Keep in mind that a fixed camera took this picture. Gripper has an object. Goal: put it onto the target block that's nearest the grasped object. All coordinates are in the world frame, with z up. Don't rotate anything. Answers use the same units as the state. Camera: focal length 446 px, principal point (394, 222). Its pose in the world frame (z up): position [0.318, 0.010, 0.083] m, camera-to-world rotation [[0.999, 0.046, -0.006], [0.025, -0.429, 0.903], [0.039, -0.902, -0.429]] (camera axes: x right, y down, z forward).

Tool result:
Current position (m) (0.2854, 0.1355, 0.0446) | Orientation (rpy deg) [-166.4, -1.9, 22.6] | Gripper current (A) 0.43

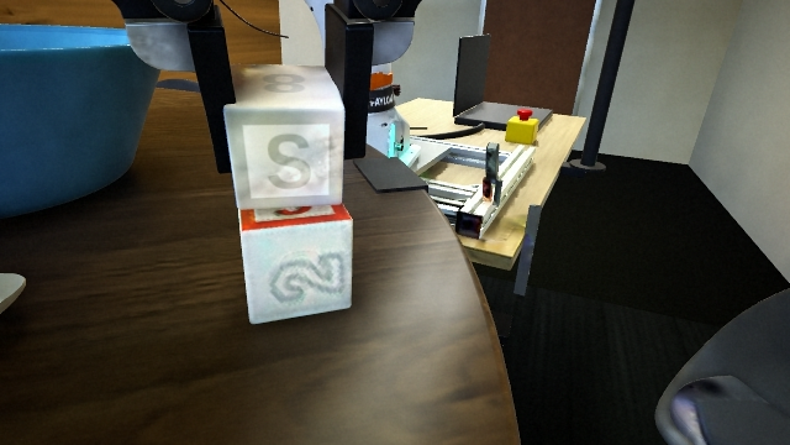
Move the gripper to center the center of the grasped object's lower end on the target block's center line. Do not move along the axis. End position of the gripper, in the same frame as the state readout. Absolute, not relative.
(0.2875, 0.1282, 0.0446)
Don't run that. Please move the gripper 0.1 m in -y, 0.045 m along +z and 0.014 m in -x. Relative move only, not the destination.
(-0.0140, -0.1000, 0.0450)
